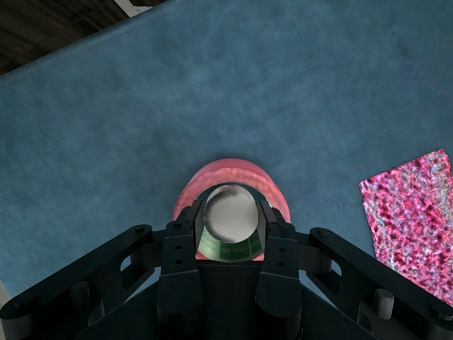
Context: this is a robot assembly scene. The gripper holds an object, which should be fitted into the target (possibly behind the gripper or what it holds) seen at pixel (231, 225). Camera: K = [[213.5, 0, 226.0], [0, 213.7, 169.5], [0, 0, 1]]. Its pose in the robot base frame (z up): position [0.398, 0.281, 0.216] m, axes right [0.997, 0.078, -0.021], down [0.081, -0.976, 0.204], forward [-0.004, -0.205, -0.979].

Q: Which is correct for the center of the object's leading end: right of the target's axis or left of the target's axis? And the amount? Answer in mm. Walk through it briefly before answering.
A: Leading end at (230, 208), target at (231, 225)
Gap along the axis ≈ 4.9 mm
Pushed straight in, it lands at (230, 206)
Its miss has a component of 0.5 px left
Scale that way ≈ 1.19 px/mm
Offset = 0.5 / 1.19 = 0.4 mm
Answer: left, 0.4 mm
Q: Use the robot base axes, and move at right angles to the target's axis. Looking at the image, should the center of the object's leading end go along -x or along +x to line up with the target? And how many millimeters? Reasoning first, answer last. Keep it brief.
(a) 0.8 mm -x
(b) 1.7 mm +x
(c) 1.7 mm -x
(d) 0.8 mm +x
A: Move right ≈ 0.4 mm, along [1.00, 0.08, 0.00]
Move farther from the camera ≈ 16.8 mm, along [0.08, -1.00, 0.00]
x: 0.4 × 1.0 + 16.8 × 0.08 = 1.7 mm
Answer: b
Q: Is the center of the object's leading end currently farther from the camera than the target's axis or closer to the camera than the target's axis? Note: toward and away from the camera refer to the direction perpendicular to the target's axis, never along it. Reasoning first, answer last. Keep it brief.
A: Leading end at (230, 208), target at (231, 225)
Gap along the axis ≈ 4.9 mm
Pushed straight in, it lands at (230, 206)
Its miss has a component of 18.8 px closer to the camera
Scale that way ≈ 1.12 px/mm
Offset = 18.8 / 1.12 = 16.8 mm
Answer: closer
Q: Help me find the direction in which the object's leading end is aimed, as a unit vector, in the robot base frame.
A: [0.00, -0.01, -1.00]
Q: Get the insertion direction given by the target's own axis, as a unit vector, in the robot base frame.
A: [0.00, 0.00, -1.00]
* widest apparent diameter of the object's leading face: 50 px
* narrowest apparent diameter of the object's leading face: 47 px
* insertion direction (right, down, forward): [0.02, -0.20, 0.98]
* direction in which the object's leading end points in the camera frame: [0.02, -0.19, 0.98]
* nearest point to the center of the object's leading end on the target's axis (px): (231, 227)
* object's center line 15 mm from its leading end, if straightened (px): (230, 216)
